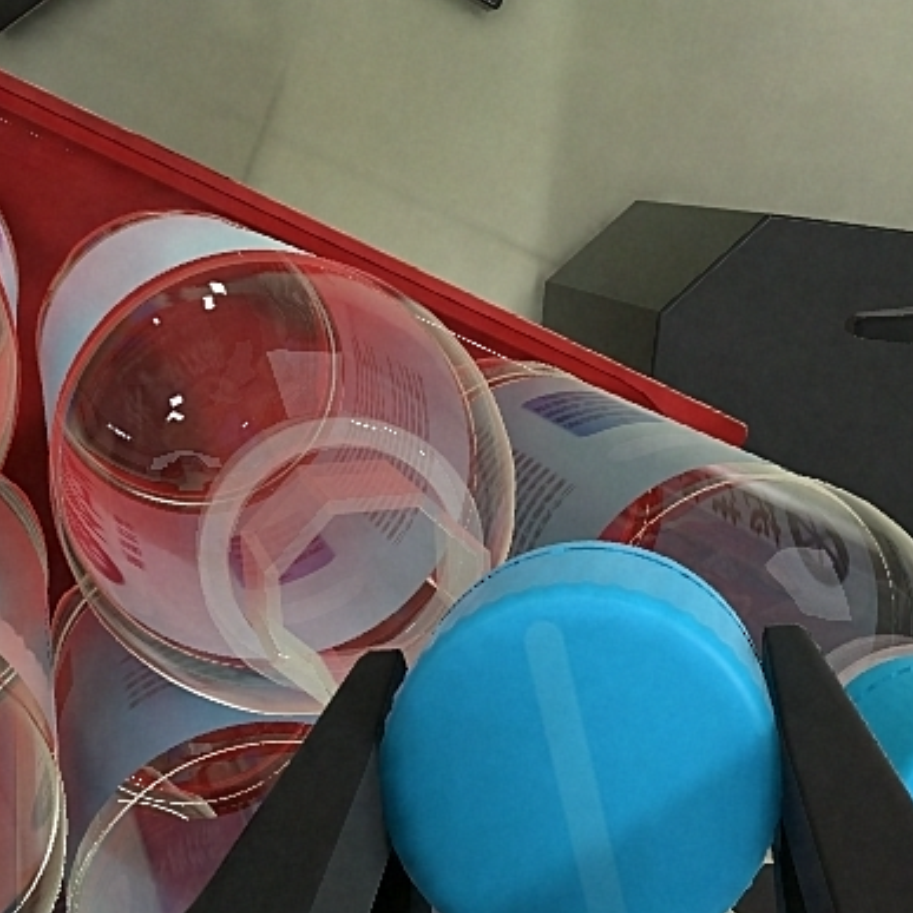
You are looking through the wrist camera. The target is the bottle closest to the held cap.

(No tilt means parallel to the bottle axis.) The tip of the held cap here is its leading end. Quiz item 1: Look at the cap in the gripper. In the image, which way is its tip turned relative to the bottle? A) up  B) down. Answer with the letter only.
B
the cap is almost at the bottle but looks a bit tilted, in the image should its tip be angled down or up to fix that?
its tip should be angled up.
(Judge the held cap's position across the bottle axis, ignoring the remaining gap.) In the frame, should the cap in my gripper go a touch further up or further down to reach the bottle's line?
up
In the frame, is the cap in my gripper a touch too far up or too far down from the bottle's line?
down
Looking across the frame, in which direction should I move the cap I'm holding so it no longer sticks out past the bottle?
To the left.
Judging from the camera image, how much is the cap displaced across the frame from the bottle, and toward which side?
10.7 mm toward the right
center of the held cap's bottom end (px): (591, 717)
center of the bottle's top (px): (382, 607)
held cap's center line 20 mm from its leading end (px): (579, 788)
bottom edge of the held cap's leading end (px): (590, 884)
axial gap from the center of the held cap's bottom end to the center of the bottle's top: 0.0311 m
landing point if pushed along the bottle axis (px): (486, 611)
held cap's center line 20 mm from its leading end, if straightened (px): (687, 814)
